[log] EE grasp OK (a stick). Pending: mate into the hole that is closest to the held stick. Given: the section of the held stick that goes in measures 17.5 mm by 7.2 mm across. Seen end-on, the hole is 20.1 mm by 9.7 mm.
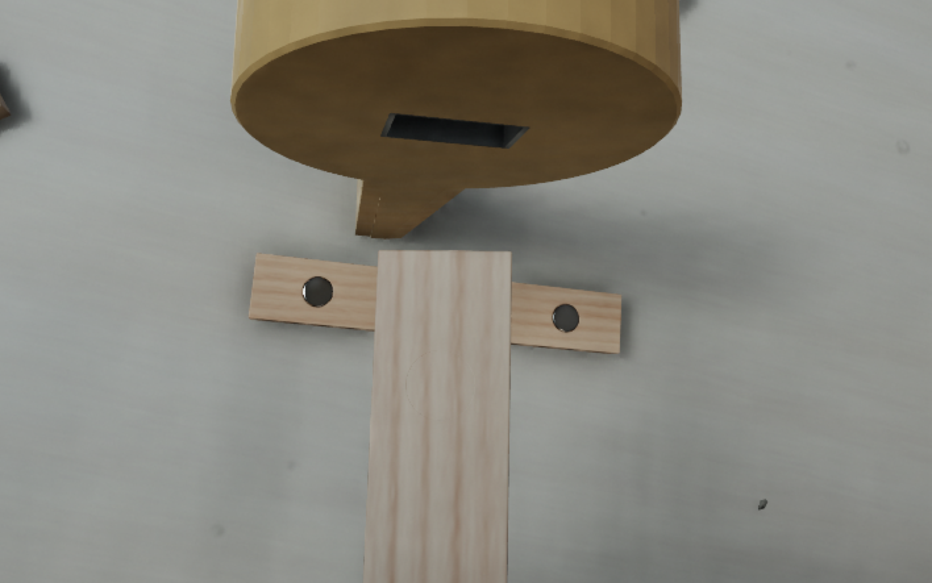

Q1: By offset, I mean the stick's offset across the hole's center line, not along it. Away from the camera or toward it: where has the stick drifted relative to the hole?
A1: Toward it
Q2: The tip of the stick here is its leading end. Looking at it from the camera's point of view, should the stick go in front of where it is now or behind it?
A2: behind
